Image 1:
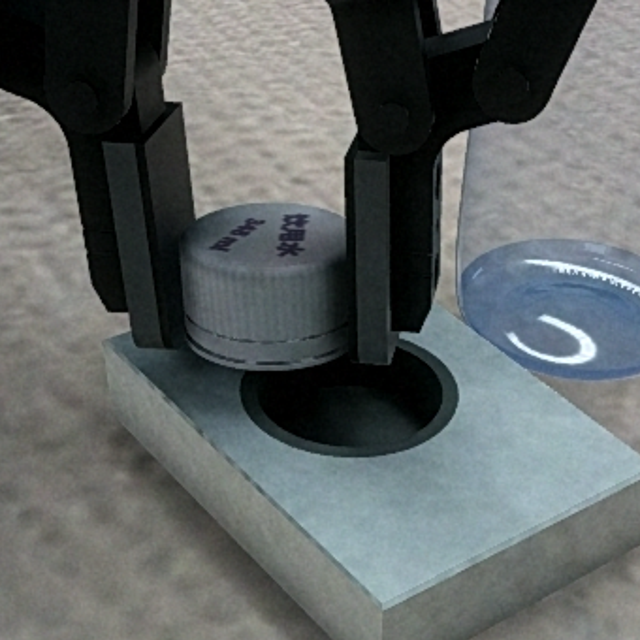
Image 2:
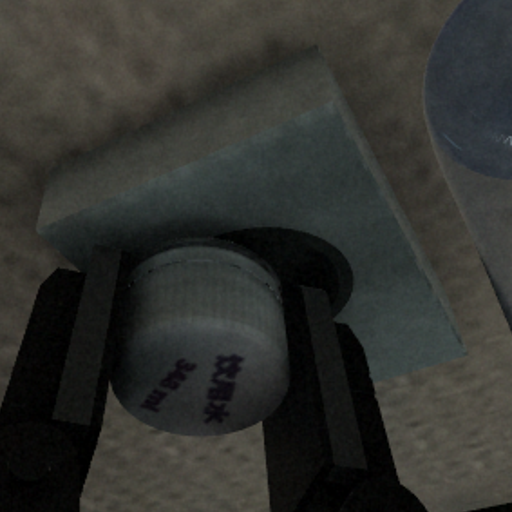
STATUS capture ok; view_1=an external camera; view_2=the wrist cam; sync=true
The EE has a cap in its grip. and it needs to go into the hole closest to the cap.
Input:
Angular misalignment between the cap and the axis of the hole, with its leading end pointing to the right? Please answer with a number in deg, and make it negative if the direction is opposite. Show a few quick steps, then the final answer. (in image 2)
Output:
Leading end at (199, 299)
10 mm back along its center line: (198, 341)
If it were straight, that would be at (200, 346)
The difference has a component of 1.3 px to the left
At about 5.63 px/mm, that's 1.3 / 5.63 = 0.2 mm
Its rear end leans asin(0.2 / 10) = 1° that way, so its leading end points to the right
Answer: 1
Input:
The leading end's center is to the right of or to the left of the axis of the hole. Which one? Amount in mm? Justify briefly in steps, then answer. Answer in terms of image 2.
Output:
Leading end at (199, 299), hole at (259, 291)
Gap along the axis ≈ 7.8 mm
Pushed straight in, it lands at (199, 266)
Its miss has a component of 58.8 px to the left
Scale that way ≈ 4.92 px/mm
Offset = 58.8 / 4.92 = 12.0 mm
Answer: left, 12.0 mm
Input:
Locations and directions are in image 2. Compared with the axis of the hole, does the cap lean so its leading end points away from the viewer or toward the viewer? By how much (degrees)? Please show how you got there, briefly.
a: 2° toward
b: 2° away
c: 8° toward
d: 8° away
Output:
If it were straight, the cap would be seen about 54° from end-on
It's seen about 46° from end-on
Its rear end leans 54 - 46 = 8° toward the viewer, so its leading end points away from the viewer
Answer: d
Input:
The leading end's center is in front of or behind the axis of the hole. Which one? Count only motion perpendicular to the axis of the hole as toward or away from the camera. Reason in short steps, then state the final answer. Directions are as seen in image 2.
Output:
Image 2: leading end at (199, 299), hole at (259, 291)
Image 1: leading end at (275, 329), hole at (350, 390)
Let g be the gap along the axis, d the offset away from image 2's camera, and s the offset to the right in image 2
s ≈ -11.9 mm
In image 2 it looks 0.5 mm out along the axis: 0.8 g + 0.6 d + 0.03 s = 0.5
In image 1 it looks 10.3 mm out along the axis: 0.81 g - 0.58 d + 0.1 s = 10.3
Solving: g = 7.8 mm, d = -8.9 mm
Answer: in front
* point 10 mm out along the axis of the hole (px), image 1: (351, 343)
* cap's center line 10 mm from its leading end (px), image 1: (271, 277)
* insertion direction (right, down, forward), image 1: [-0.12, 0.74, 0.66]
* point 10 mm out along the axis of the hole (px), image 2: (263, 333)
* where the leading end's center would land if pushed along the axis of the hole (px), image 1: (277, 366)
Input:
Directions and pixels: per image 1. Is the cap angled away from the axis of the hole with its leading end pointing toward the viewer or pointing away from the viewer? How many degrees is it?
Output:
toward, 7°
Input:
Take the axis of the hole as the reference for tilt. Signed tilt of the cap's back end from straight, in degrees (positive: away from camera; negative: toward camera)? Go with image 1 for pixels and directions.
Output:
+7°
